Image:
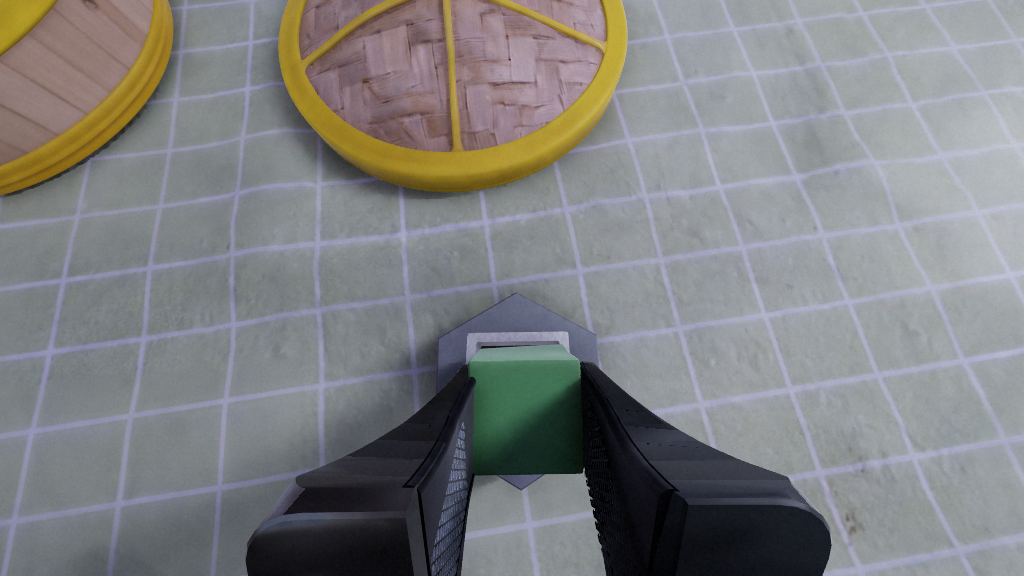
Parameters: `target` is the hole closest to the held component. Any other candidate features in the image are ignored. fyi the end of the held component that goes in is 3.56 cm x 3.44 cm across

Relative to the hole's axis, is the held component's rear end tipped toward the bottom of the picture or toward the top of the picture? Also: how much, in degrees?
Down, 11.7 degrees

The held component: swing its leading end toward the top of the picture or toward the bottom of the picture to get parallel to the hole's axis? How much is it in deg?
Down, 11.7 degrees

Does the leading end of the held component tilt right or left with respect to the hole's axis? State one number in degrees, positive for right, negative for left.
0.6

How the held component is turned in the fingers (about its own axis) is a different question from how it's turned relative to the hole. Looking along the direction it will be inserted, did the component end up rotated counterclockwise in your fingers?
Yes

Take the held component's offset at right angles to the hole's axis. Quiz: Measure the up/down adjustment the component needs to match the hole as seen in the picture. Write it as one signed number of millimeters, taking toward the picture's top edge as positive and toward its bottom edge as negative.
+1.4 mm

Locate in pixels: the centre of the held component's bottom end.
(523, 388)

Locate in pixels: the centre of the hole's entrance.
(518, 384)

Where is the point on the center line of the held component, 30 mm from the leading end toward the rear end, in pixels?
(525, 412)

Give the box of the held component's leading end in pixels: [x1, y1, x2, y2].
[478, 343, 568, 432]

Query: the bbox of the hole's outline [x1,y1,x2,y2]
[474, 340, 565, 430]

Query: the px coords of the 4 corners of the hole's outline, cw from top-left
(474, 342), (560, 340), (565, 428), (474, 430)

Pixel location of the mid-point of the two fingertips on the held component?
(524, 385)

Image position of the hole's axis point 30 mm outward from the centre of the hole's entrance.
(520, 386)

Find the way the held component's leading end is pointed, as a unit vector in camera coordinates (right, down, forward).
[0.01, 0.05, 1.00]

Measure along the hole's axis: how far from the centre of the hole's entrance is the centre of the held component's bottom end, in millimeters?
Unclear from nearly end-on: roughly 3 to 19 mm. A look from the side would help.

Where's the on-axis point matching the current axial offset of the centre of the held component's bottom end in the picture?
(518, 384)

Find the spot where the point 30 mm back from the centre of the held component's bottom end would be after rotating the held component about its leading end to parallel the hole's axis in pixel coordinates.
(526, 392)

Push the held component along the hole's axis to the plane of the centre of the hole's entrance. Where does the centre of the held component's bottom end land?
(522, 387)

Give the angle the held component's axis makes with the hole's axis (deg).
11.7 degrees

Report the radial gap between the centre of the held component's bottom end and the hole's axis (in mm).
2.2 mm
